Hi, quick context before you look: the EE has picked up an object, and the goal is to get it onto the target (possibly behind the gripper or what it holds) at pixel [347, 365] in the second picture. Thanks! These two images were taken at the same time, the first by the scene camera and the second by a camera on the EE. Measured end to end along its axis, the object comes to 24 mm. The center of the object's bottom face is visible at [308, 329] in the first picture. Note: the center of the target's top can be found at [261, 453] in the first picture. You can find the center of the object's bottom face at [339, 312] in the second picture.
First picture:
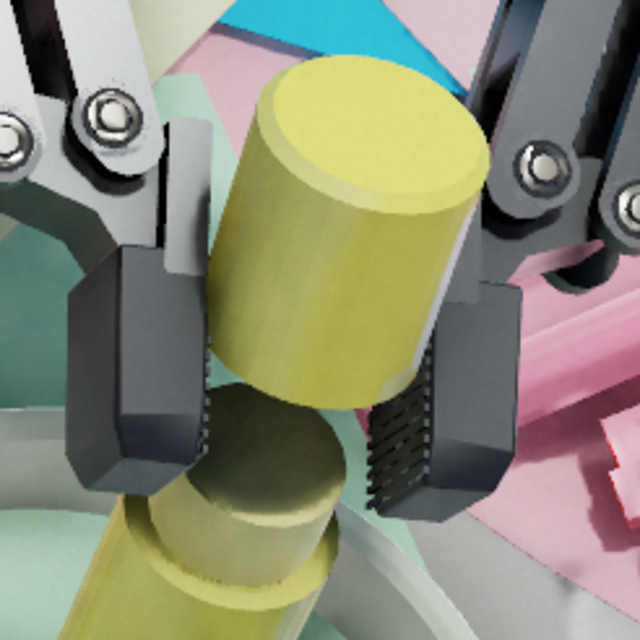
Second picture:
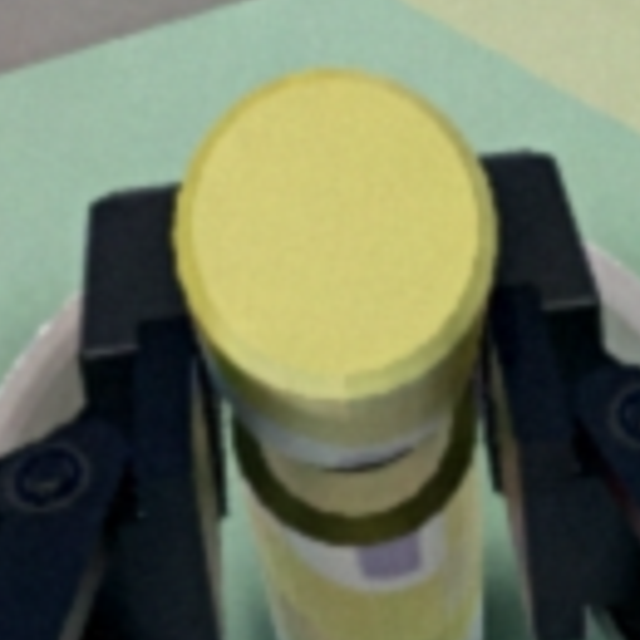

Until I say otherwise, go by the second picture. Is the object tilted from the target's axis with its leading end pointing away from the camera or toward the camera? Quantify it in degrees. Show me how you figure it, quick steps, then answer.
If it were straight, the object would be seen about 23° from end-on
It's seen about 13° from end-on
Its top leans 23 - 13 = 10° toward the camera, so its leading end points away from the camera
Final answer: 10° away

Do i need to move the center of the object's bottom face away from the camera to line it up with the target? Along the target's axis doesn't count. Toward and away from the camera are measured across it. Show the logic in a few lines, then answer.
The second picture: leading end at [339, 312], target at [347, 365]
The first picture: leading end at [308, 329], target at [261, 453]
Let g be the gap along the axis, d the offset away from the second picture's camera, and s the offset to the right in the second picture
s ≈ -0.1 mm
In the second picture it looks 3.6 mm out along the axis: 0.36 g + 0.93 d = 3.6
In the first picture it looks 11.8 mm out along the axis: 0.65 g - 0.69 d - 0.32 s = 11.8
Solving: g = 15.7 mm, d = -2.2 mm
Final answer: Yes
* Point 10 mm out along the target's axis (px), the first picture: [292, 387]
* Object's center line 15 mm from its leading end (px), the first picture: [351, 202]
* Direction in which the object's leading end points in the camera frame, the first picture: [-0.25, 0.75, 0.62]
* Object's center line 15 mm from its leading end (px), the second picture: [336, 258]
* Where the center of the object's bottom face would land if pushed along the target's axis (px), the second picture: [349, 394]
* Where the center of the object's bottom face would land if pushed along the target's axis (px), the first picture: [260, 434]
